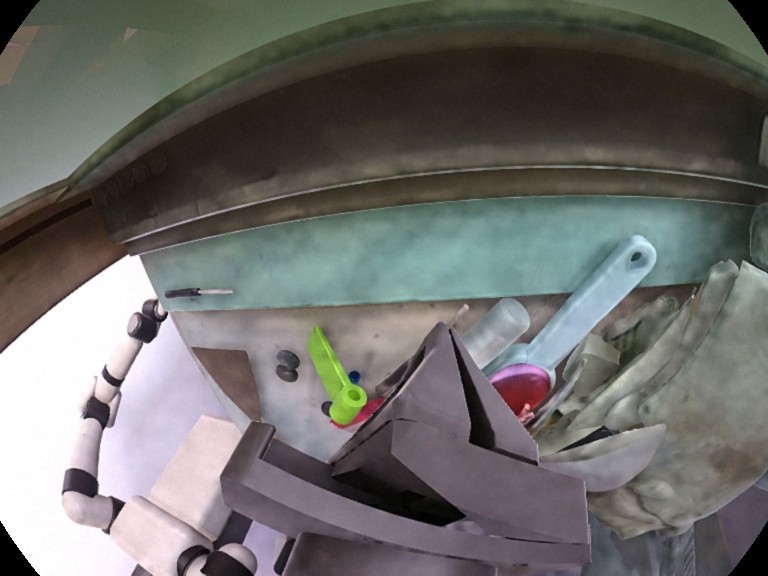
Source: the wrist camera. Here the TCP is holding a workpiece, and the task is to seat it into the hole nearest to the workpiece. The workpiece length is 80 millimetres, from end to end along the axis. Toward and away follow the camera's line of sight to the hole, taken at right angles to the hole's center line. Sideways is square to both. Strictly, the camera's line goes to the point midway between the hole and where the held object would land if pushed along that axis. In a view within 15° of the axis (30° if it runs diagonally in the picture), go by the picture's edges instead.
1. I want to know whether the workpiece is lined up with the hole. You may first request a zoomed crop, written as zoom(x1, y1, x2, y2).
zoom(320, 340, 430, 450)
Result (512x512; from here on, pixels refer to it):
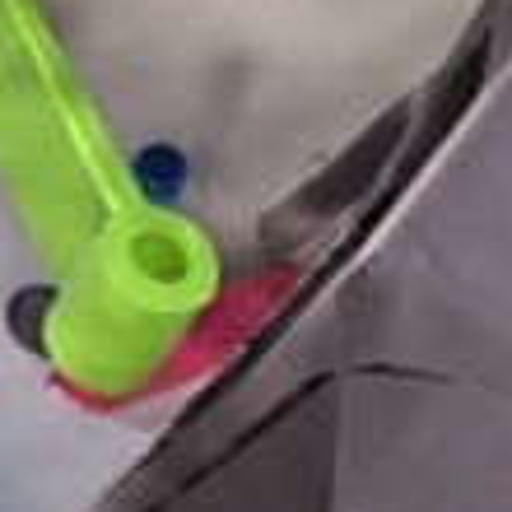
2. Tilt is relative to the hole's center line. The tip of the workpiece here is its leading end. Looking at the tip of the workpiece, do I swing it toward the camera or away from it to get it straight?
Toward
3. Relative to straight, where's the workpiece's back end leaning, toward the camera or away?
It's leaning toward the camera.
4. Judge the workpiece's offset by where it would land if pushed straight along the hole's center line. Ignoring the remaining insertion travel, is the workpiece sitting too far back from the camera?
No.
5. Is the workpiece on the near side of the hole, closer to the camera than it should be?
Yes
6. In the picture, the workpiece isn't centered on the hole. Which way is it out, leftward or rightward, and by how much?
Rightward, 11 mm
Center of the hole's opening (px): [158, 257]
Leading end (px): [281, 232]
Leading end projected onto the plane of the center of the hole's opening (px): [217, 316]
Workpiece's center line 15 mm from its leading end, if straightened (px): [332, 164]
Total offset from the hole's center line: 12 mm
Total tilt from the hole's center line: 12°
